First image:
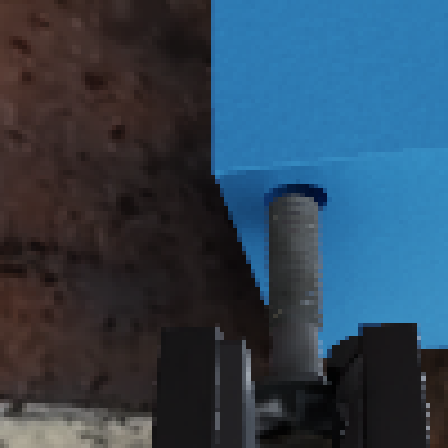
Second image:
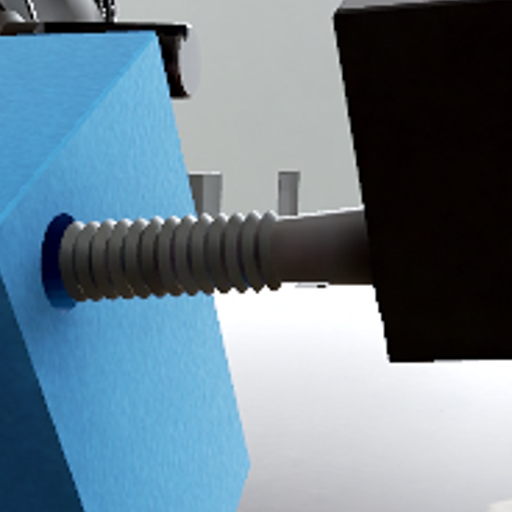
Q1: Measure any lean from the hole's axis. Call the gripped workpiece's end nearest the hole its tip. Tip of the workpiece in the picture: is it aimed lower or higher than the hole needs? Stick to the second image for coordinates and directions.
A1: lower
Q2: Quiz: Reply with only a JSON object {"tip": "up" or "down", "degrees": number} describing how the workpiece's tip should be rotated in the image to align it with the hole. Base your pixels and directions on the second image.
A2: {"tip": "up", "degrees": 3}
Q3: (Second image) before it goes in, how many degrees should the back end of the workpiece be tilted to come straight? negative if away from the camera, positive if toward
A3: -3°
